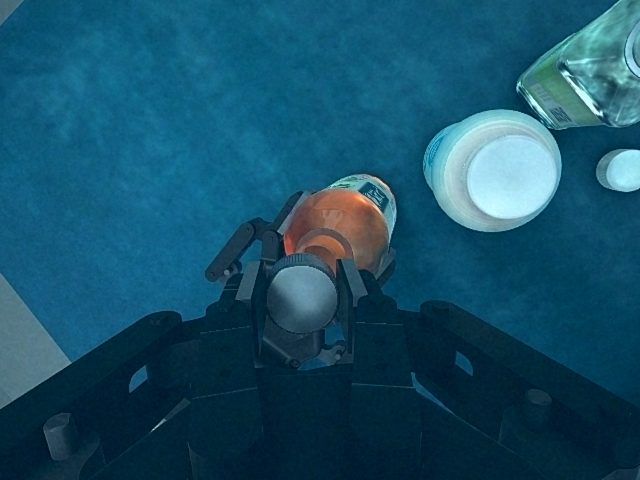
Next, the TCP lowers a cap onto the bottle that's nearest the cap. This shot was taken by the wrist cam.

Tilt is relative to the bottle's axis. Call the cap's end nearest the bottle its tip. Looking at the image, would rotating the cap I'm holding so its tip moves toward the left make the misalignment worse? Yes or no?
Yes
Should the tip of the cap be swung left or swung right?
It should be swung right.
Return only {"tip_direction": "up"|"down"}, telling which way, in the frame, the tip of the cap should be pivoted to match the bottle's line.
{"tip_direction": "up"}
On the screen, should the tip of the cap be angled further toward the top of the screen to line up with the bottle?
Yes
